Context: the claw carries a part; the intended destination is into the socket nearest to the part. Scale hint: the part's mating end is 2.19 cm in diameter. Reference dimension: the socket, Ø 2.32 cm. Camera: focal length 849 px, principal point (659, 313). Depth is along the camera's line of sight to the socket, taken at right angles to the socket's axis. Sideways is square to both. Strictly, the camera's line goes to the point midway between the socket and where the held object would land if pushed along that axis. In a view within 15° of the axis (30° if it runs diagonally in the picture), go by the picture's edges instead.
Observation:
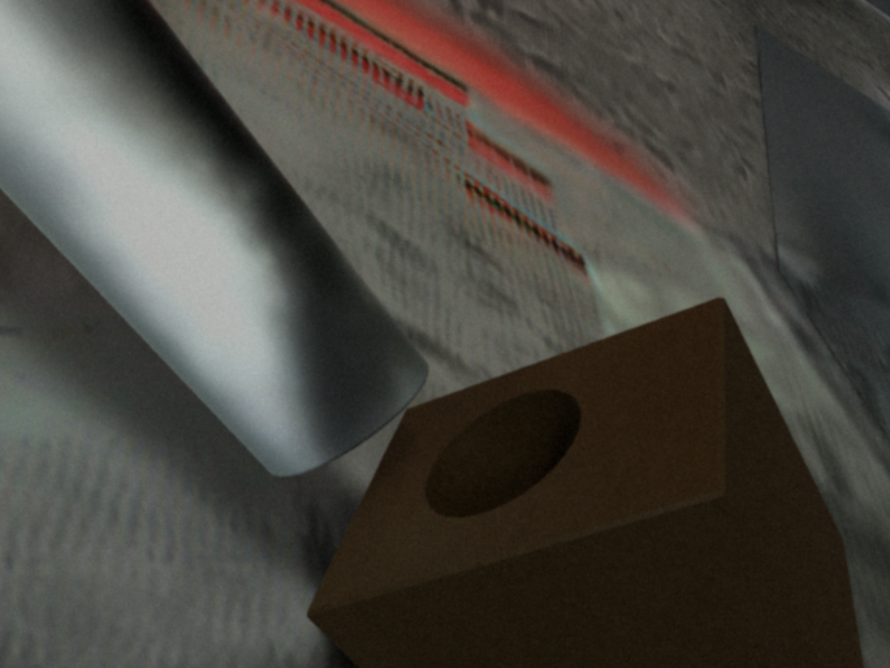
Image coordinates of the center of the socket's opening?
(502, 449)

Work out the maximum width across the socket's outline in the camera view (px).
181 px

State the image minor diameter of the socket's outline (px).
88 px

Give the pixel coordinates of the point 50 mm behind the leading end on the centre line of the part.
(35, 43)

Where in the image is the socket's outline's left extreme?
(428, 506)

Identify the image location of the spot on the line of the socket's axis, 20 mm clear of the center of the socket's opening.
(418, 333)

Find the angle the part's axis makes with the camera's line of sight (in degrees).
70°

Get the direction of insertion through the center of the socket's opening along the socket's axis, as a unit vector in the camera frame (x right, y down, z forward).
[0.42, 0.78, 0.47]

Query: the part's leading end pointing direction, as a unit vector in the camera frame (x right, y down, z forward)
[0.45, 0.77, 0.44]

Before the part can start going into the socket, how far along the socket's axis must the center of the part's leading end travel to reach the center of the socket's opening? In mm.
14.9 mm

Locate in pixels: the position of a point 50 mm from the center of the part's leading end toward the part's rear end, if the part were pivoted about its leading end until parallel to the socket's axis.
(41, 37)

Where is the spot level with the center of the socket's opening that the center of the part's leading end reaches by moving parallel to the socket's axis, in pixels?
(422, 501)

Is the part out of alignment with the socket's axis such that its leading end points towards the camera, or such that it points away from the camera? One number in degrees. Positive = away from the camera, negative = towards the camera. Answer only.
-2

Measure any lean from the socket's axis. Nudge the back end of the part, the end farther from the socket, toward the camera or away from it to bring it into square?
Toward the camera
